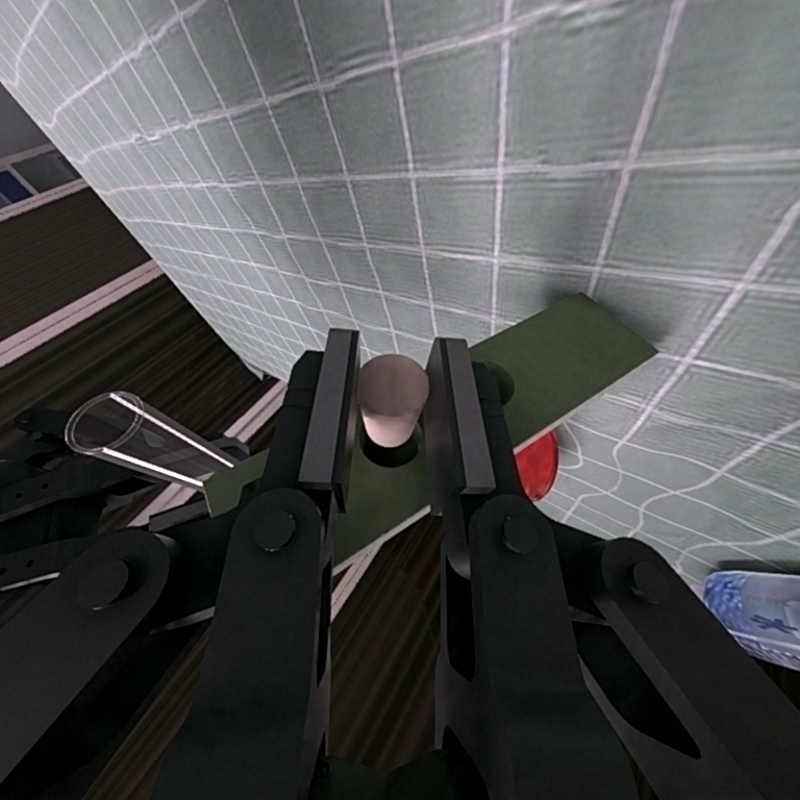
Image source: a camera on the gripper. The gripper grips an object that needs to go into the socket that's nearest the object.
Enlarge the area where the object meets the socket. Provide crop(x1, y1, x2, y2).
crop(310, 360, 440, 490)
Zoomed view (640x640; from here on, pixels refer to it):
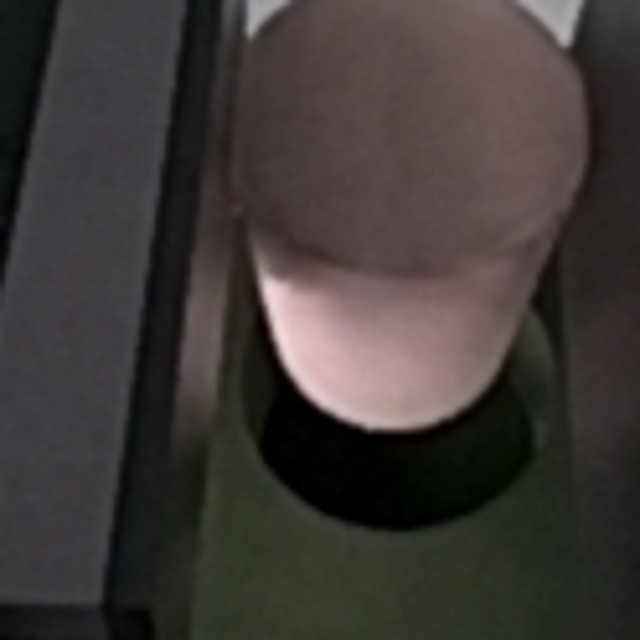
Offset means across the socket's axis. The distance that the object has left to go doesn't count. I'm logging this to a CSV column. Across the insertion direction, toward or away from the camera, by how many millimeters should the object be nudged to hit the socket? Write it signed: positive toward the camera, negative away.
2
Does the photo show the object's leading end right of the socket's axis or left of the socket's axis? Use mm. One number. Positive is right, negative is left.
0
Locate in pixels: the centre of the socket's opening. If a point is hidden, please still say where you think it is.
[397, 376]
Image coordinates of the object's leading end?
[393, 321]
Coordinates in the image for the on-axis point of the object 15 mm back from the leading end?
[400, 216]
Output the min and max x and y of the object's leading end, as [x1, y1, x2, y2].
[275, 219, 508, 432]
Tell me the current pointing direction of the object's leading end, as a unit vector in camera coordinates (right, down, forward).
[-0.06, 0.49, 0.87]
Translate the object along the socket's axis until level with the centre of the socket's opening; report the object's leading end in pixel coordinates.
[393, 352]
